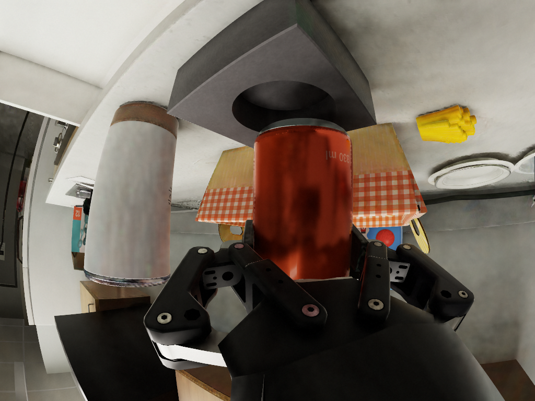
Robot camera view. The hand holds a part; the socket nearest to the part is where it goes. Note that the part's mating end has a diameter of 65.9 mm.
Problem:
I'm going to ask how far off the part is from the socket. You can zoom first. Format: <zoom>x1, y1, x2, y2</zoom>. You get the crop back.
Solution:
<zoom>190, 10, 470, 290</zoom>
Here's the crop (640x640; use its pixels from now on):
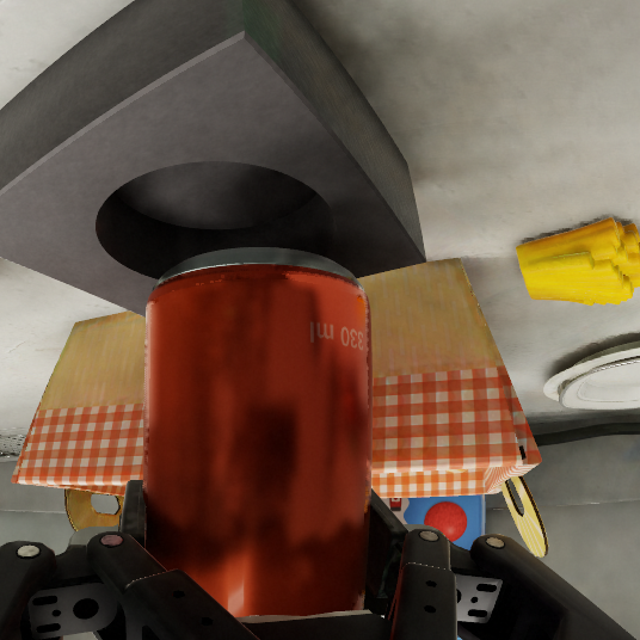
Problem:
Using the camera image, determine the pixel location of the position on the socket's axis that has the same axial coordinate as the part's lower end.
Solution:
[215, 255]
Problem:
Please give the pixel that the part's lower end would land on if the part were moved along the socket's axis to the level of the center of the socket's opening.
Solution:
[257, 256]
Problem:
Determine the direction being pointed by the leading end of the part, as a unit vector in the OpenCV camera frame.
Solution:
[0.01, -1.00, 0.00]
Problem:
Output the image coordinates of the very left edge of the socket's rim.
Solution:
[98, 240]
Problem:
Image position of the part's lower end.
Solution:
[257, 275]
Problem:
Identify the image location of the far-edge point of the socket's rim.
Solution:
[220, 287]
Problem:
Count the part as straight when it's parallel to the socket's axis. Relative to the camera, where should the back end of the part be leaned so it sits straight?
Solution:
Toward the camera
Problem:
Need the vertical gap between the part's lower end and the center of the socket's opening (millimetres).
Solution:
6.5 mm
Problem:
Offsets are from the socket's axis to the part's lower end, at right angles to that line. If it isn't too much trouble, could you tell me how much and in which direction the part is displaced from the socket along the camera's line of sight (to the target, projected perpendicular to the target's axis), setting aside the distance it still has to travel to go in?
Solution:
12.5 mm away from the camera
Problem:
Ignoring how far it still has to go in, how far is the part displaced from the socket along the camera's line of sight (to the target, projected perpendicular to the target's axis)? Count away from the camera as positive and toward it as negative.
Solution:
+12.5 mm
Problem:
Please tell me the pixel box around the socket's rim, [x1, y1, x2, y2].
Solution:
[95, 161, 335, 287]
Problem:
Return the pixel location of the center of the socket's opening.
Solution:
[215, 235]
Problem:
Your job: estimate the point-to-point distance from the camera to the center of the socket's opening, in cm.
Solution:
15.4 cm
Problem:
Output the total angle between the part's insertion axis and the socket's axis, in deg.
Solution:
10.0°
